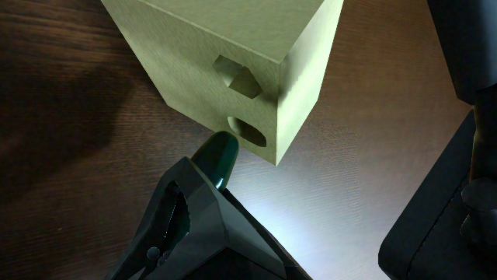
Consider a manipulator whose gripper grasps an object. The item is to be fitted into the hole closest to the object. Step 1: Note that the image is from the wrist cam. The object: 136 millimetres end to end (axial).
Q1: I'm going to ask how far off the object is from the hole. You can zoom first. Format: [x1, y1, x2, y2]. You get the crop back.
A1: [110, 70, 310, 270]
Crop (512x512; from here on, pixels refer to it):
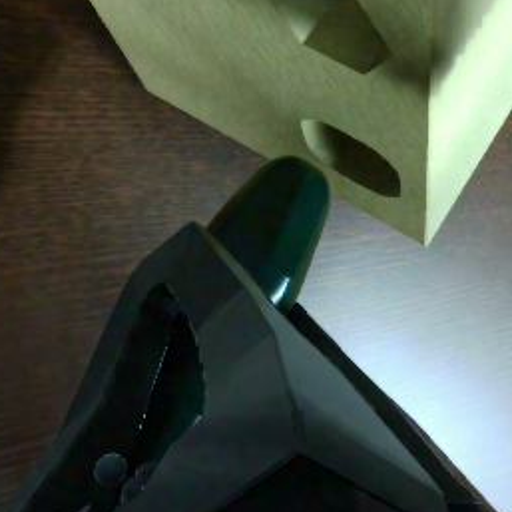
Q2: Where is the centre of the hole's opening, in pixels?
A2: (351, 159)
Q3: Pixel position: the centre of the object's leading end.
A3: (307, 164)
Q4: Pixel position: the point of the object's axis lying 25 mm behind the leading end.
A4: (242, 279)
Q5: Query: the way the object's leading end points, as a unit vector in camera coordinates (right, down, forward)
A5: [0.44, -0.82, 0.37]
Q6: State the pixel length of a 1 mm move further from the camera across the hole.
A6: 1.8
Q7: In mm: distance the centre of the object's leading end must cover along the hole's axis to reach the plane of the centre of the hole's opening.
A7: 2.9 mm
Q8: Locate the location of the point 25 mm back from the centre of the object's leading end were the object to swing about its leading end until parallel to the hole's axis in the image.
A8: (230, 274)
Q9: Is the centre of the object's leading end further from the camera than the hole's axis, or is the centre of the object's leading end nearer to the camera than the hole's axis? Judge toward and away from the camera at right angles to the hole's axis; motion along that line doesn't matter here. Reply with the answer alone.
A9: further
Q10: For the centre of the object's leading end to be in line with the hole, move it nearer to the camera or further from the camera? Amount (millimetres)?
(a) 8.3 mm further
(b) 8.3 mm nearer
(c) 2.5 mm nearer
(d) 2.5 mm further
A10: b
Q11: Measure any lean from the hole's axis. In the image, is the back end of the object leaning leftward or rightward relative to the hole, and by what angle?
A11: Rightward, 5°
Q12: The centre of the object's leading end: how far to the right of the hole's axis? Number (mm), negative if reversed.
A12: -6.1
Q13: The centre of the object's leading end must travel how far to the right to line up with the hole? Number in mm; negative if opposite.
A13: 6.1
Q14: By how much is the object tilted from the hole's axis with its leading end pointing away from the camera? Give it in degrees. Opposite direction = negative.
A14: 5
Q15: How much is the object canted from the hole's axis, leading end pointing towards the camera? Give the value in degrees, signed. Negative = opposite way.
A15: -5
